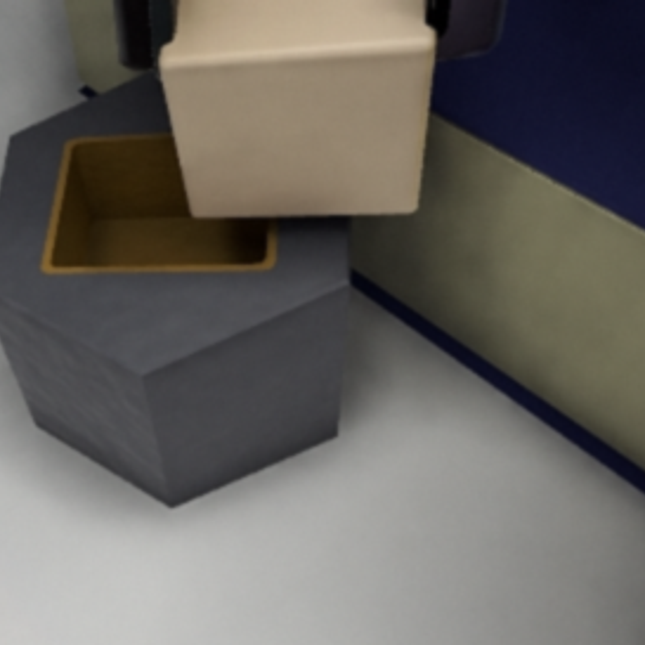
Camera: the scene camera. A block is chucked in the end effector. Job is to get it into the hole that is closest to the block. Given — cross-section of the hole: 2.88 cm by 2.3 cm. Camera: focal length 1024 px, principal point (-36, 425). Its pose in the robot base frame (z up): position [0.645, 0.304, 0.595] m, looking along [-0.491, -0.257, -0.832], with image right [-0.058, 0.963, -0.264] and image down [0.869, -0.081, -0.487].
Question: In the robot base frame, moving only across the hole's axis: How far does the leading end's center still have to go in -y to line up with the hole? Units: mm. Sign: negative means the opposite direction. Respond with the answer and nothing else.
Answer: +18.6
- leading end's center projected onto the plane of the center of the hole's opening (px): (303, 179)
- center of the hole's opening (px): (162, 199)
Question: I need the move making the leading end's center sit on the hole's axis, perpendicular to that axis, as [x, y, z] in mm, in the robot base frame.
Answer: [0.1, -18.6, 0.0]
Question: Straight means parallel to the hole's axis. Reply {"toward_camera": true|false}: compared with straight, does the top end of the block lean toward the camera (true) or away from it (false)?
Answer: {"toward_camera": true}
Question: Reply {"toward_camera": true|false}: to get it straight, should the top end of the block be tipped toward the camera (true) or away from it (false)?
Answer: {"toward_camera": false}
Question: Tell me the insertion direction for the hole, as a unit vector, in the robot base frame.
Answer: [0.00, 0.00, -1.00]
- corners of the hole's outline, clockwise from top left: (72, 143), (275, 131), (266, 264), (49, 267)
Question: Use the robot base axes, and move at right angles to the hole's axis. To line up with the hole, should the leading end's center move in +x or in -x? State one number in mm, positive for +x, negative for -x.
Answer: +0.1
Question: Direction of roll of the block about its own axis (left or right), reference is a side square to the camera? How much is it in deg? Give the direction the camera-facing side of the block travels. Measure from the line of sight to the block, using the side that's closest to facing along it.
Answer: left, 1.6°
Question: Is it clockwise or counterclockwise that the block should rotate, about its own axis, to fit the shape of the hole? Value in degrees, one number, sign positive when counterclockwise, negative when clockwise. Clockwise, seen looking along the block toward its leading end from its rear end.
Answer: +0.4
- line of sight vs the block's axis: 37.9°
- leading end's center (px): (304, 148)
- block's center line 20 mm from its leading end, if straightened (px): (306, 22)
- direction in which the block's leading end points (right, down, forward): [0.28, 0.40, 0.87]
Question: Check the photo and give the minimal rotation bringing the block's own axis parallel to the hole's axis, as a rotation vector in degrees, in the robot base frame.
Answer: [-1, -6, 0]
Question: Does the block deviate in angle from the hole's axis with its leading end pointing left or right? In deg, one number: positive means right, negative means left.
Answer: +0.5
